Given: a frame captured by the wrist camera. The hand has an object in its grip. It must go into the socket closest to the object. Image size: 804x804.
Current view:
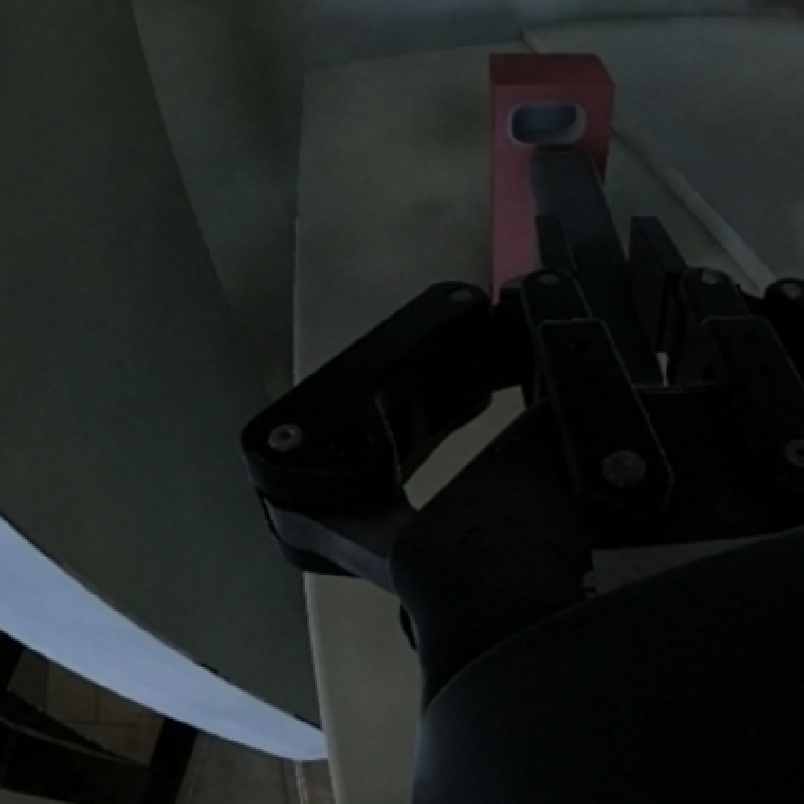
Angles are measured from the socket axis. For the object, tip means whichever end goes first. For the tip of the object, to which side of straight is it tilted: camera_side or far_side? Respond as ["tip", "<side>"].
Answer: ["tip", "camera_side"]
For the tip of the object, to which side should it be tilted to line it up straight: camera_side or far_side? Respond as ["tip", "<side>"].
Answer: ["tip", "far_side"]
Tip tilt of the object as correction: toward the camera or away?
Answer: As correction, the tip should be tilted 10° away from the camera.
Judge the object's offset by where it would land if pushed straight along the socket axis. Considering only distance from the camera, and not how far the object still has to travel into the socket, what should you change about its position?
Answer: Move it closer to the camera
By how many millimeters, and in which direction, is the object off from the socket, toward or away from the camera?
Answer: 14.1 mm away from the camera
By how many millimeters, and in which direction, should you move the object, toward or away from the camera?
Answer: 14.1 mm toward the camera
